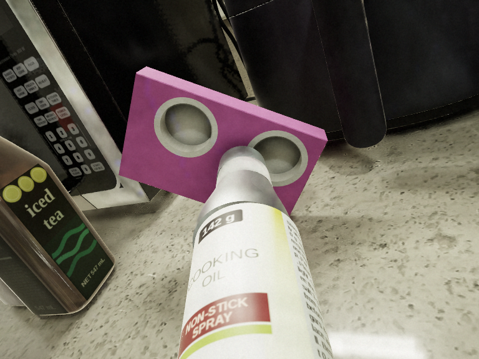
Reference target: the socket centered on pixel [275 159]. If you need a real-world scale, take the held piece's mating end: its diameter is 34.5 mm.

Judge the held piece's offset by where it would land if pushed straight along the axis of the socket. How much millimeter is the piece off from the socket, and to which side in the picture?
23.7 mm to the left
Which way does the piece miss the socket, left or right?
left
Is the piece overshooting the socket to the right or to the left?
left
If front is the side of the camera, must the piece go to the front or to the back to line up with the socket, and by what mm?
To the front, 6.8 mm.
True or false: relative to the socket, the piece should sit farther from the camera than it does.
False
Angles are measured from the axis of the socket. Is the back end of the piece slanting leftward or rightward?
It slants rightward.
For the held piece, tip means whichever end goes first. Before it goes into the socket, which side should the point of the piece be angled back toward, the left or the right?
It should be angled back toward the right.
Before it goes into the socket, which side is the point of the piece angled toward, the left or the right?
It's angled toward the left.
